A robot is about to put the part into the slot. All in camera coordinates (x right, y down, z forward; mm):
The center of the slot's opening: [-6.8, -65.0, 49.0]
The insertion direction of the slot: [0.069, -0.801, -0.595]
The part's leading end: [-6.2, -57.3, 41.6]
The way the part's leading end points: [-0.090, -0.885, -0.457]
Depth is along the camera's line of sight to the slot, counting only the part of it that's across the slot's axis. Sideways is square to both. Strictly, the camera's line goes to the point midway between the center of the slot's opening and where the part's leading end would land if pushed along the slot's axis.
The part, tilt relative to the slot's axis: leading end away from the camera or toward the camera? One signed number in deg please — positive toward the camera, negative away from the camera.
-10

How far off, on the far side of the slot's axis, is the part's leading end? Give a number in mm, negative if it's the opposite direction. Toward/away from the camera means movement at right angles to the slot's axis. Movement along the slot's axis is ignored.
-10.5

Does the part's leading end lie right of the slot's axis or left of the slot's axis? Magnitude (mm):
Left, 0.5 mm

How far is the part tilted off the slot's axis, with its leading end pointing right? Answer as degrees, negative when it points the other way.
-8
